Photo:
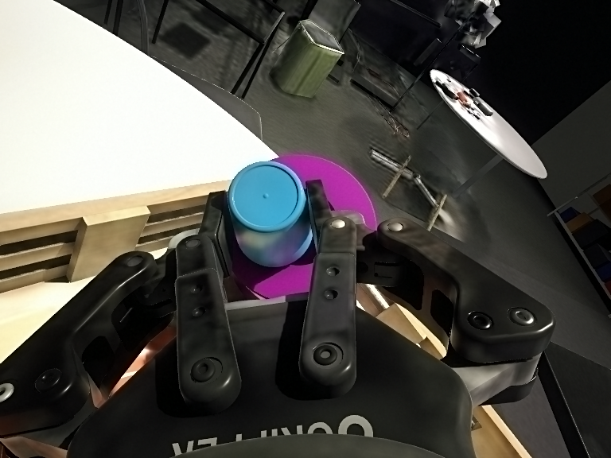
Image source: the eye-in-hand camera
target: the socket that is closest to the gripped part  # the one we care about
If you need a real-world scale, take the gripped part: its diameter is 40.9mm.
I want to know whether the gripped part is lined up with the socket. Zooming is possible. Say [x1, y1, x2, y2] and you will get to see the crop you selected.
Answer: [120, 100, 380, 360]
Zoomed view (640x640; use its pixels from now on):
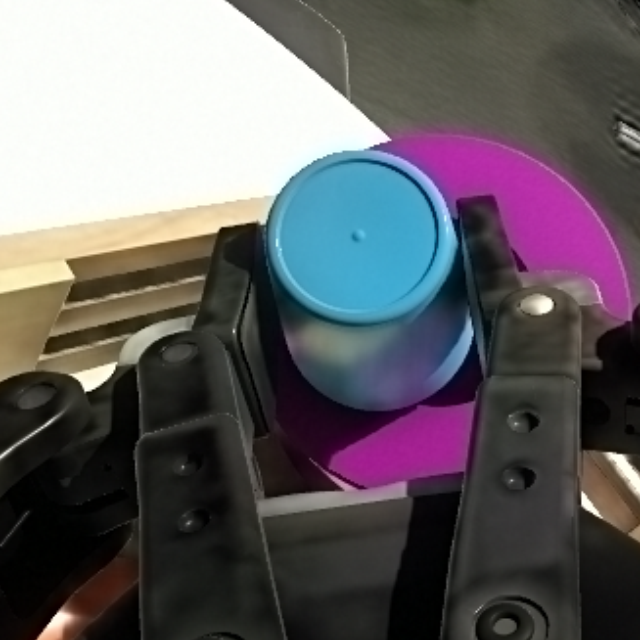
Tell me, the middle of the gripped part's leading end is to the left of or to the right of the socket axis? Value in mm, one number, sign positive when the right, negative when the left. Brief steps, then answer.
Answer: Leading end at (379, 317), socket at (439, 309)
Gap along the axis ≈ 3.3 mm
Pushed straight in, it lands at (380, 321)
Its miss has a component of 59.7 px to the left
Scale that way ≈ 4.56 px/mm
Offset = 59.7 / 4.56 = 13.1 mm
=> -13.1
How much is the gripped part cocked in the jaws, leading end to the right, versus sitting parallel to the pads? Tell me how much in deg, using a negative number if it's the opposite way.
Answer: -1
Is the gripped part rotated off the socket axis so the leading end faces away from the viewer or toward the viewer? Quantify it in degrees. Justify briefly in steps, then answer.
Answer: Leading end at (379, 317)
50 mm back along its center line: (359, 241)
If it were straight, that would be at (362, 234)
The difference has a component of 6.0 px toward the viewer
At about 5.74 px/mm, that's 6.0 / 5.74 = 1.0 mm
Its tail end leans asin(1.0 / 50) = 1° that way, so its leading end points away from the viewer
=> 1° away
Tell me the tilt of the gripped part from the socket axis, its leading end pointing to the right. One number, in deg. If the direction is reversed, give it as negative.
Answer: 1
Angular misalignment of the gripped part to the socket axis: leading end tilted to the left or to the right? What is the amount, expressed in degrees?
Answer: 1° right
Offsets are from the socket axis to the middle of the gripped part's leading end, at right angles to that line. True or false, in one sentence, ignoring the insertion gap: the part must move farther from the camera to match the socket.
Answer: True, it must move farther from the camera.
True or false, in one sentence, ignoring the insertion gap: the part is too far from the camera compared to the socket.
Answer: False, it is not too far from the camera.
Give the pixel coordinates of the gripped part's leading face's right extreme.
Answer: (474, 307)
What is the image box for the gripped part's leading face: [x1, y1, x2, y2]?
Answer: [284, 227, 474, 411]
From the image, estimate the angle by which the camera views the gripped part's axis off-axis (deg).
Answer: 15
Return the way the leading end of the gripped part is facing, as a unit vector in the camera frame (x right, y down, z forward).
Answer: [-0.01, 0.25, 0.97]
